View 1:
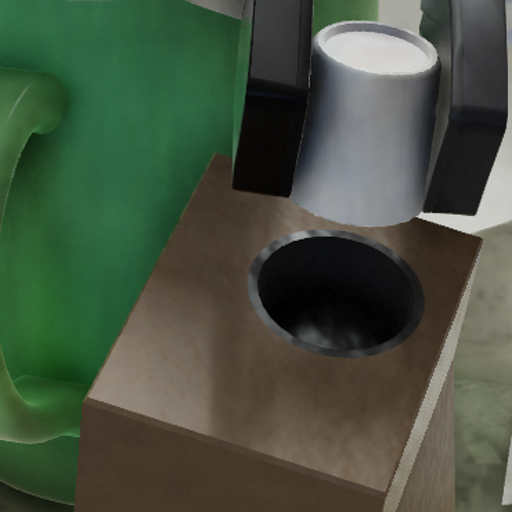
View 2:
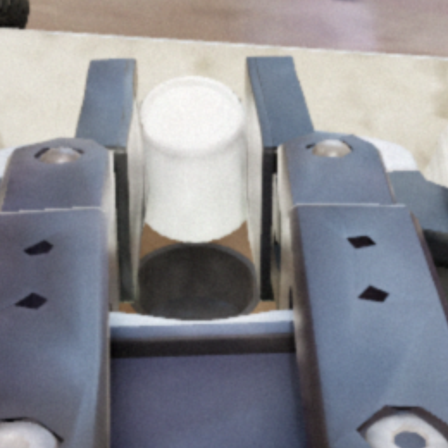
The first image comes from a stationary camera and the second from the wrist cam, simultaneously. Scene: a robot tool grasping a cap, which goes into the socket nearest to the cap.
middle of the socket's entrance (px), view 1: [336, 291]
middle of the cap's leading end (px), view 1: [353, 191]
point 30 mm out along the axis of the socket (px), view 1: [370, 118]
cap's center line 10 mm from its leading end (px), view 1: [365, 118]
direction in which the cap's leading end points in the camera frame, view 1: [-0.19, 0.82, 0.54]
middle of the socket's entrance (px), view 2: [194, 285]
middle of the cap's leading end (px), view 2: [194, 197]
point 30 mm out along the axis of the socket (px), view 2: [190, 134]
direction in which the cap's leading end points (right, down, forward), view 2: [0.01, 0.58, 0.81]
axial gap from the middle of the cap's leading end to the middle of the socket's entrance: 18.1 mm
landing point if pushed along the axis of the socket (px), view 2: [196, 284]
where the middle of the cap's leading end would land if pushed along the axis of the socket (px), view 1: [333, 292]

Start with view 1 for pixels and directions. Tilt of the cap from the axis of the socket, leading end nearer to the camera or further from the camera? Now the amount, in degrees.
15° nearer

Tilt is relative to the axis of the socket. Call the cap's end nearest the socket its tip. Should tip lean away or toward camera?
away

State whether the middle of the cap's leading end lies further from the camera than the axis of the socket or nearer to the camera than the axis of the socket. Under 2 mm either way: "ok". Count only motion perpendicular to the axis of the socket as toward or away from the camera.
ok
